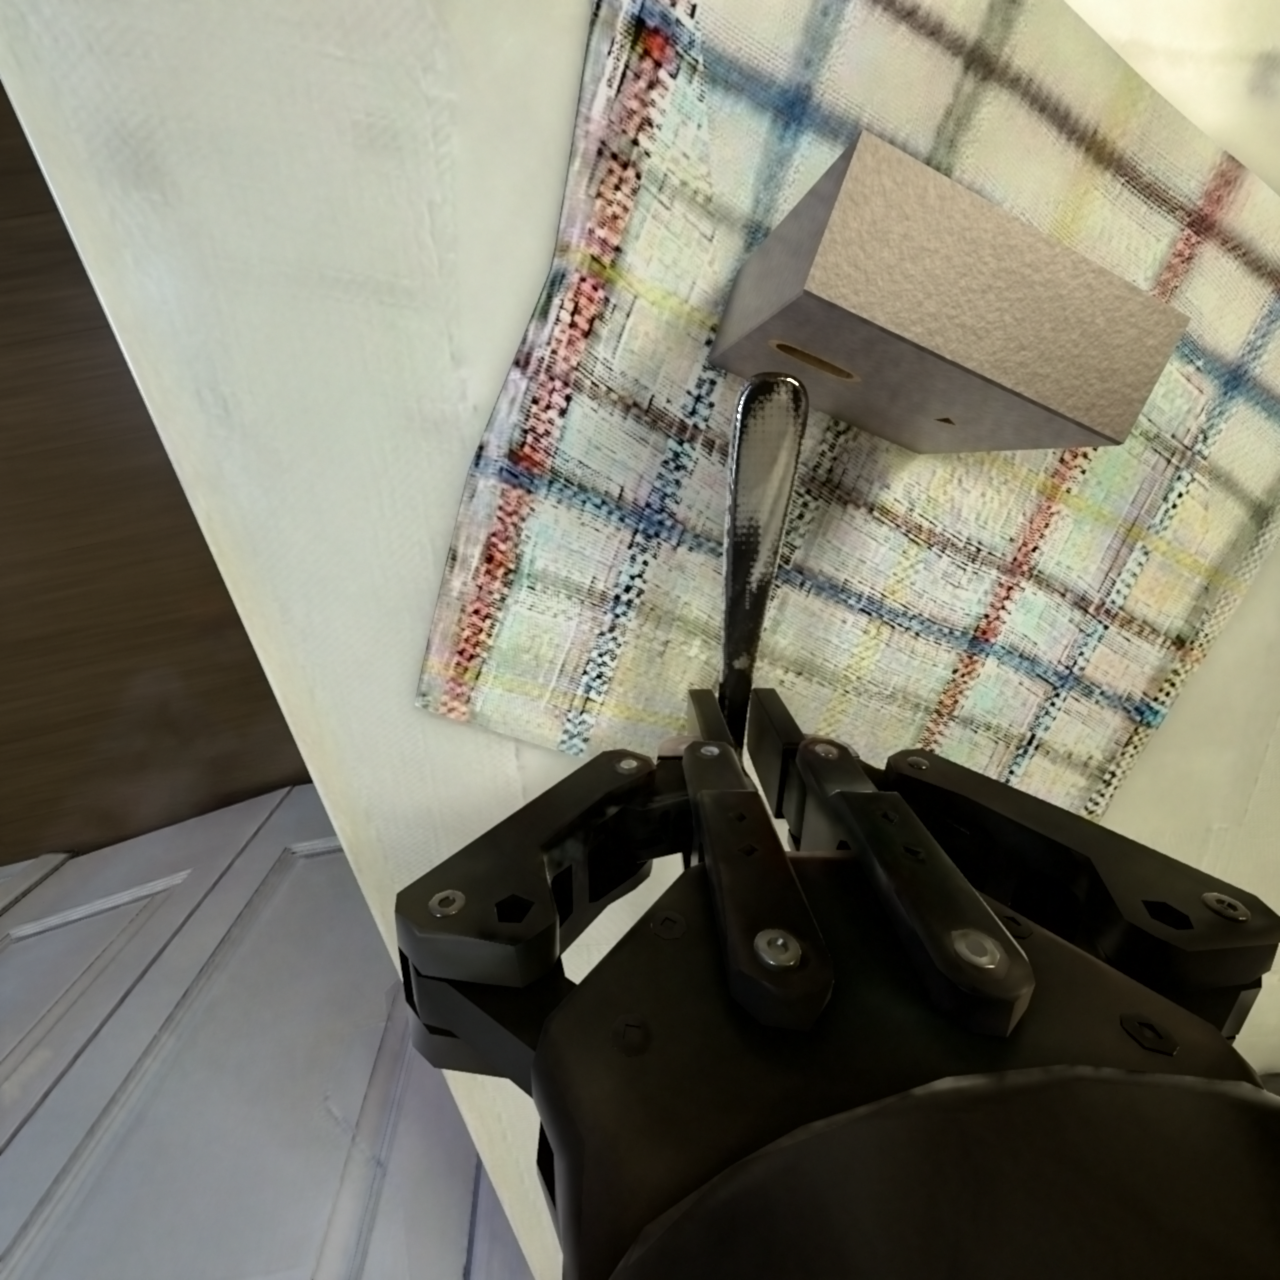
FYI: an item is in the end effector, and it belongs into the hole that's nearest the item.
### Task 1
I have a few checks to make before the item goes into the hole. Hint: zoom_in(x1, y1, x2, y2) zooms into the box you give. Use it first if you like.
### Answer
zoom_in(580, 270, 940, 630)
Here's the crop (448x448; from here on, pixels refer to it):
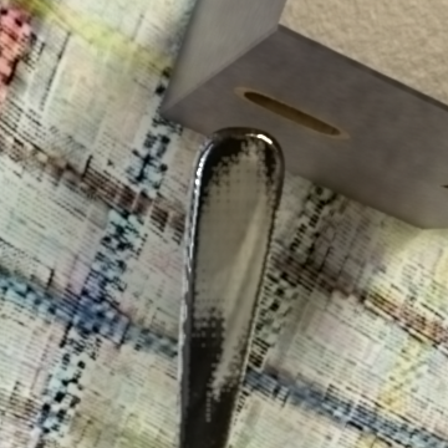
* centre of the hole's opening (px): x=292, y=114
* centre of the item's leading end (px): x=244, y=126
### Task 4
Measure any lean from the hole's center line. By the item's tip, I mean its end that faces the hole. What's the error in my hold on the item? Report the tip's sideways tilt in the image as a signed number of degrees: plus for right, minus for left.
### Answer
-14°
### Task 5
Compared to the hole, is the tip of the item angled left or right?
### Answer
Left.
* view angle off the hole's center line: 73 degrees
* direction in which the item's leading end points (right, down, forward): [0.06, -0.93, -0.37]
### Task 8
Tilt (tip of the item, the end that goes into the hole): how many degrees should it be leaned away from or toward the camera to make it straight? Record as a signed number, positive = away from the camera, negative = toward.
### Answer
10°
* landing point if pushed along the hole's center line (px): x=252, y=105
